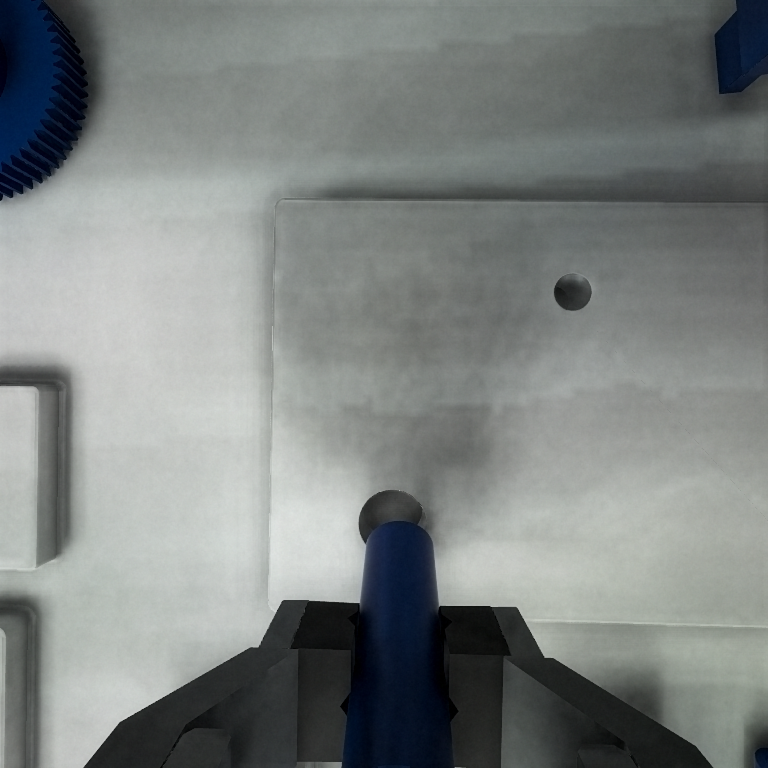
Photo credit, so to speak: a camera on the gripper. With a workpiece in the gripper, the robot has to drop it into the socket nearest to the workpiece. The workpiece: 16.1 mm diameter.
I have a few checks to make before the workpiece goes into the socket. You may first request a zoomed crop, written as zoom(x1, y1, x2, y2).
zoom(200, 328, 640, 768)
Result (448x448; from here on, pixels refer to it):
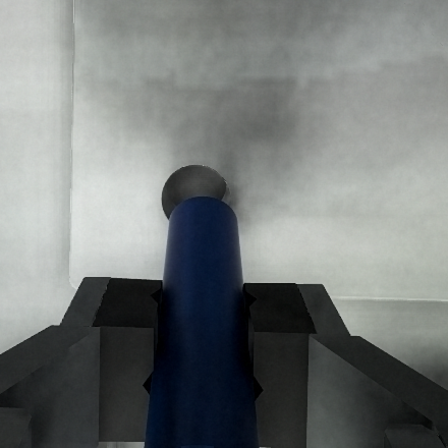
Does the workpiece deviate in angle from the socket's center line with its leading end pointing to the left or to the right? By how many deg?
1° right
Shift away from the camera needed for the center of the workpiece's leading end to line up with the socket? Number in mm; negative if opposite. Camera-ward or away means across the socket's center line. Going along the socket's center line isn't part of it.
-4.1
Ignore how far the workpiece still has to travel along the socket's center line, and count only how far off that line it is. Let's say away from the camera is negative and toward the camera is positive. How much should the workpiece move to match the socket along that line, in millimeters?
+4.1 mm
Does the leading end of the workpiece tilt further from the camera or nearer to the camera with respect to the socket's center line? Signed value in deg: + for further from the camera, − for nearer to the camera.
-21
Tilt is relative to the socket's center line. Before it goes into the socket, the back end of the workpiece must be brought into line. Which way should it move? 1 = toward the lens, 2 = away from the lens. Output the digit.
1
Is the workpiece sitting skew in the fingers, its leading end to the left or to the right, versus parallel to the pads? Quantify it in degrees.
0°
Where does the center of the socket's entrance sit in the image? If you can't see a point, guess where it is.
(195, 199)
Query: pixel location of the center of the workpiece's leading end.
(203, 223)
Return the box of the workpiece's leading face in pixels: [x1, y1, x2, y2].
[169, 194, 237, 249]
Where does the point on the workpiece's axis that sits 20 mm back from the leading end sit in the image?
(202, 296)
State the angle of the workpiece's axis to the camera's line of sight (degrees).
41
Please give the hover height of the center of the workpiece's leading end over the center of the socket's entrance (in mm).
4.8
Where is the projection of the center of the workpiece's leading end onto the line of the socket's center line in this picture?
(195, 205)
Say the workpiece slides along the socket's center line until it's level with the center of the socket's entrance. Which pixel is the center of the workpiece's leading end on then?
(203, 215)
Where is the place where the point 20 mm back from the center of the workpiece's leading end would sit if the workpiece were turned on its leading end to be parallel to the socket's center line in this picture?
(204, 263)
